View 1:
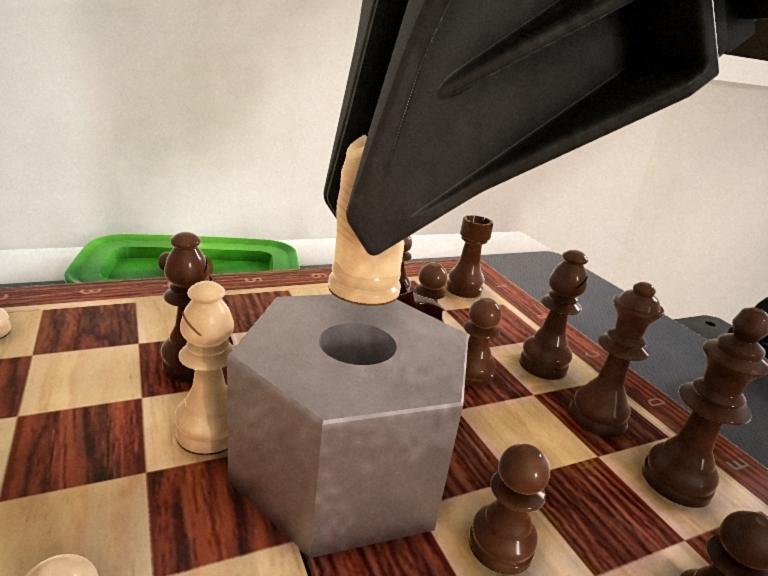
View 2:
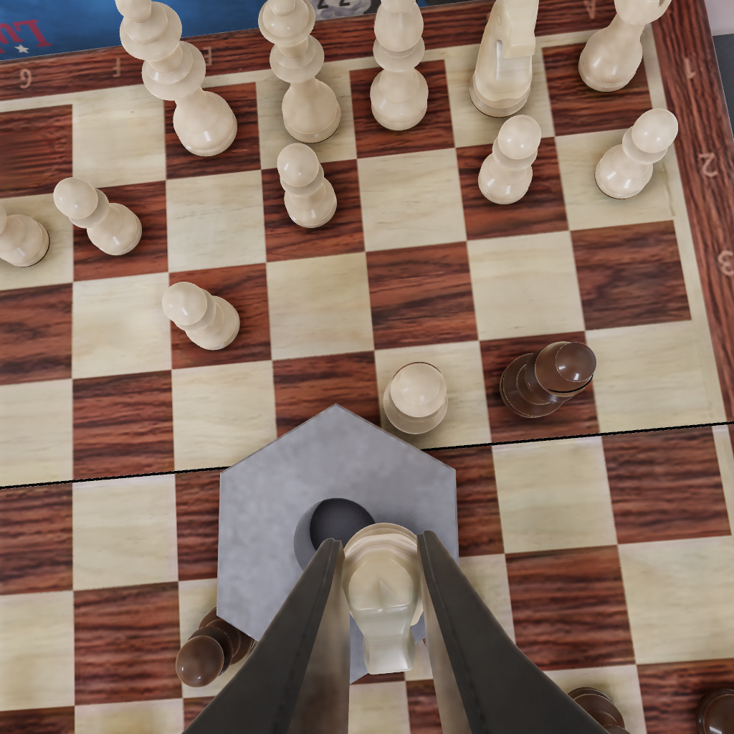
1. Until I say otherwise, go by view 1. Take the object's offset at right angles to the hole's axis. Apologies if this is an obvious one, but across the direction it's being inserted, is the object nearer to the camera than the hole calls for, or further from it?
further
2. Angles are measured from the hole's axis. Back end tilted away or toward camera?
away
